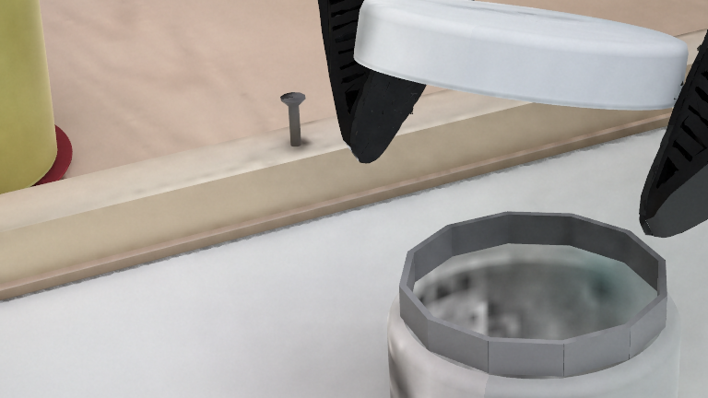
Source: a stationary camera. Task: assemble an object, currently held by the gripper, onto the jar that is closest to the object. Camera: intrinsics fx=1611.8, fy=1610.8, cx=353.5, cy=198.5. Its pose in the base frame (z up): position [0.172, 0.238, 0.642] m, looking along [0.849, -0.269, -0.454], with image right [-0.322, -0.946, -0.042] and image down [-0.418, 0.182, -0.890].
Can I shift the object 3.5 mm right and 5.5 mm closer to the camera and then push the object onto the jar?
No. That move goes the wrong way. Tilt the object's back end 8° left and 16° closer to the camera, pivoting on its leading end. Move the object 3.5 mm right and 5.5 mm farther from the camera. Then guide it straight on.

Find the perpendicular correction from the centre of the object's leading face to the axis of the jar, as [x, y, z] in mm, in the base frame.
[3.5, -5.4, 0.0]

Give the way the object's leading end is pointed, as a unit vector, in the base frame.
[-0.19, 0.24, -0.95]

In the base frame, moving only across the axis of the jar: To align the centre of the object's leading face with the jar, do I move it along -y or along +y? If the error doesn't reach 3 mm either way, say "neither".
-y

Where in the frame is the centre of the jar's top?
(533, 272)

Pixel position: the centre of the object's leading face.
(515, 77)

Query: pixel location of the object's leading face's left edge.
(354, 55)

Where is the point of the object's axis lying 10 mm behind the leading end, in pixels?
(523, 23)

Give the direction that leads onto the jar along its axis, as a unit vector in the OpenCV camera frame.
[0.04, 0.89, 0.45]

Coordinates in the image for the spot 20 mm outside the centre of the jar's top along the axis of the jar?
(534, 181)

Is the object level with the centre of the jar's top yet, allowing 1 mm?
no

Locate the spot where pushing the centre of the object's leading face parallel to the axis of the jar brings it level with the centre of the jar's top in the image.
(515, 286)

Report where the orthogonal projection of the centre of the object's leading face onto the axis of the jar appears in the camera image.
(535, 66)

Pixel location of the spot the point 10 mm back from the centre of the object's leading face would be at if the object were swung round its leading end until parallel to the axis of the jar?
(516, 26)
